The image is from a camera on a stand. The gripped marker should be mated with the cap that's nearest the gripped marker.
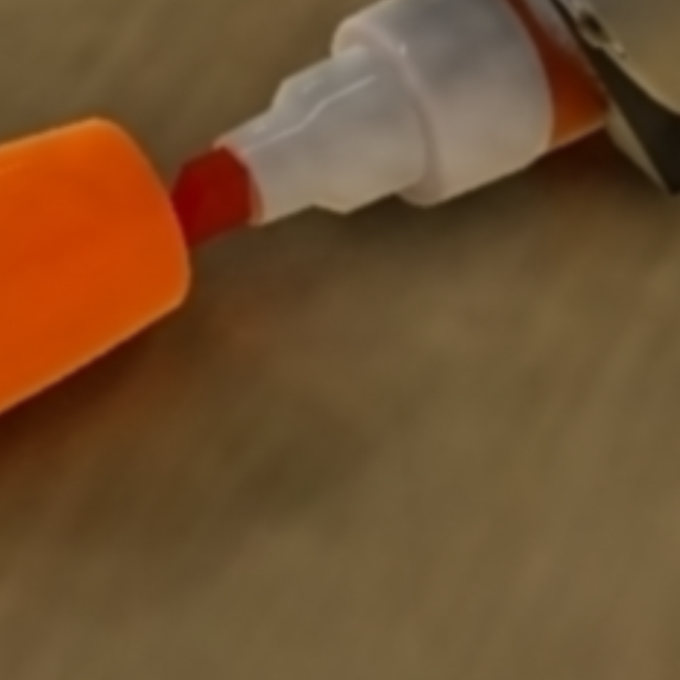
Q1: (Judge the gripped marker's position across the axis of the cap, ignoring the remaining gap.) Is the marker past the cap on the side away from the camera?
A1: Yes
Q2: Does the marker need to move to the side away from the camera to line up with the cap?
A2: No
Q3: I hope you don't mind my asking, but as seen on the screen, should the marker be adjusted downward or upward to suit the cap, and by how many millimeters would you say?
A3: Upward, 1.8 mm
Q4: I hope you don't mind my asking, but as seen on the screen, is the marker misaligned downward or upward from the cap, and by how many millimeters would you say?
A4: Downward, 1.8 mm
